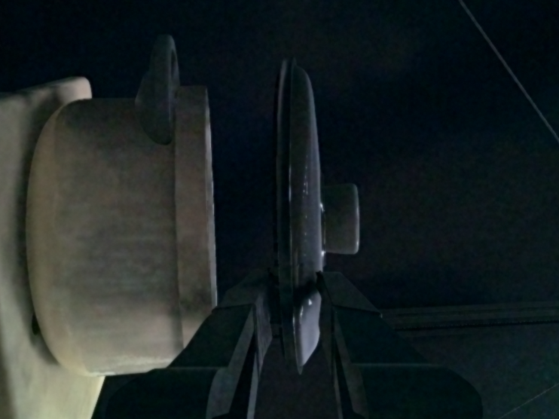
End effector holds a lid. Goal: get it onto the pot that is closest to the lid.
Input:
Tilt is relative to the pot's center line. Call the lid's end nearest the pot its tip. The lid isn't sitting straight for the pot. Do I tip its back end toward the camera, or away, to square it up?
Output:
Away
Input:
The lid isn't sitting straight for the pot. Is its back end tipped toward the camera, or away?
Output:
Toward
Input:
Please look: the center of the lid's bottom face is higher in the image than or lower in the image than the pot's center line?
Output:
higher
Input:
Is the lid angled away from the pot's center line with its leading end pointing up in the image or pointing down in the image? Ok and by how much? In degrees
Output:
up, 1 deg
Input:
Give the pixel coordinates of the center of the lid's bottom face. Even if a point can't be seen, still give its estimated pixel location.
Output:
(284, 216)
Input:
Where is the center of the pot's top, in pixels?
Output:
(212, 231)
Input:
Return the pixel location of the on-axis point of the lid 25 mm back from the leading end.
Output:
(348, 214)
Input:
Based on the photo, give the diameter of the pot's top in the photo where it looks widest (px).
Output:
292 px
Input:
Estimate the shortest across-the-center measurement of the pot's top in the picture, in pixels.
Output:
7 px
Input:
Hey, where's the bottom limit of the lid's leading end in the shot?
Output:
(288, 358)
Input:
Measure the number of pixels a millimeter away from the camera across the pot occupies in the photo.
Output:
0.1
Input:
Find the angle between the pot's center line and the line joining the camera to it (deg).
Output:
89 deg
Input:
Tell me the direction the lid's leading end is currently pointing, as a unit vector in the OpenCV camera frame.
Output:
[-1.00, 0.02, 0.07]
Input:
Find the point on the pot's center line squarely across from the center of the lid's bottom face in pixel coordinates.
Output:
(282, 229)
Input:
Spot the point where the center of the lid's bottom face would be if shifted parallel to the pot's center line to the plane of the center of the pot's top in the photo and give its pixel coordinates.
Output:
(211, 218)
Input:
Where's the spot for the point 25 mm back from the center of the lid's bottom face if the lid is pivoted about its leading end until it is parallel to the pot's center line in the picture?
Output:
(347, 213)
